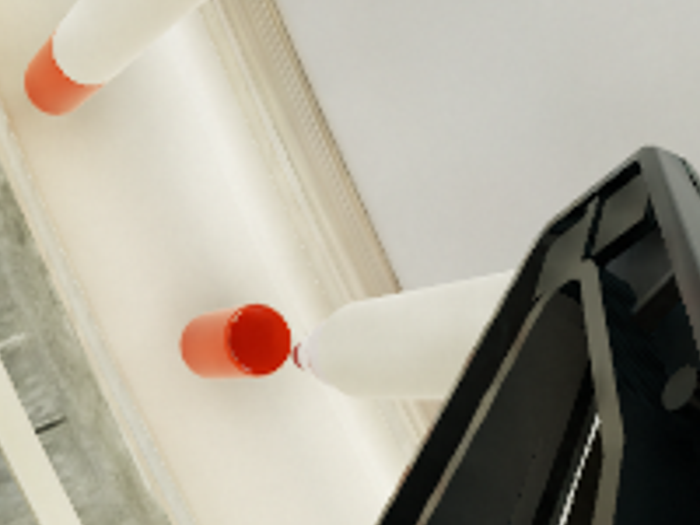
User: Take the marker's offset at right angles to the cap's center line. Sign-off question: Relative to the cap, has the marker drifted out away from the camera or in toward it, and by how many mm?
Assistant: In toward the camera, 3.6 mm
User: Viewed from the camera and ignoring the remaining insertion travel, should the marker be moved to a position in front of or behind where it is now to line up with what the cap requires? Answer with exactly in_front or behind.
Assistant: behind
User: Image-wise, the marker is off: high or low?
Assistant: Low
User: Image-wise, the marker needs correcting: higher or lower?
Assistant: Higher
